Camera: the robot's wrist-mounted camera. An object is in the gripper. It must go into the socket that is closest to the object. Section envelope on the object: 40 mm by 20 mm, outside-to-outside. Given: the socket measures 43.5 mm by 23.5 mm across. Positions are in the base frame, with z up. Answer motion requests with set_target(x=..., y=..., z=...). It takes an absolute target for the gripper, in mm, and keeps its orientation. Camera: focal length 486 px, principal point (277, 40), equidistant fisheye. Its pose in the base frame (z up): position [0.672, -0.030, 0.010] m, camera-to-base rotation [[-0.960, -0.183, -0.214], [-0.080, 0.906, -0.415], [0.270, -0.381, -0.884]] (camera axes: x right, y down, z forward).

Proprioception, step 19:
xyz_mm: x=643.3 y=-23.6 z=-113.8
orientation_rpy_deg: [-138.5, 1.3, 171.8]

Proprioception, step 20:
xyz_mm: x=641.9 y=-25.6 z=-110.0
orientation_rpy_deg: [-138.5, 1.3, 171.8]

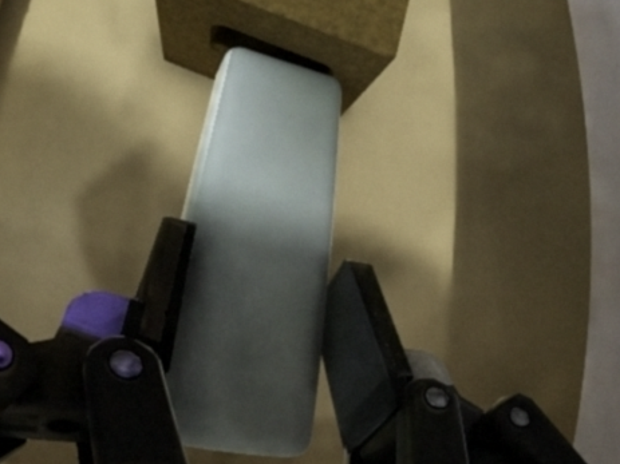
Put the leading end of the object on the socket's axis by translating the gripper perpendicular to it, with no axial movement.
set_target(x=646.6, y=-26.9, z=-111.5)
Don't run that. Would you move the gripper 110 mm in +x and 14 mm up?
set_target(x=751.9, y=-25.6, z=-96.0)
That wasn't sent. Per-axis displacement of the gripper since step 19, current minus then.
x=-1.4 y=-2.0 z=3.8
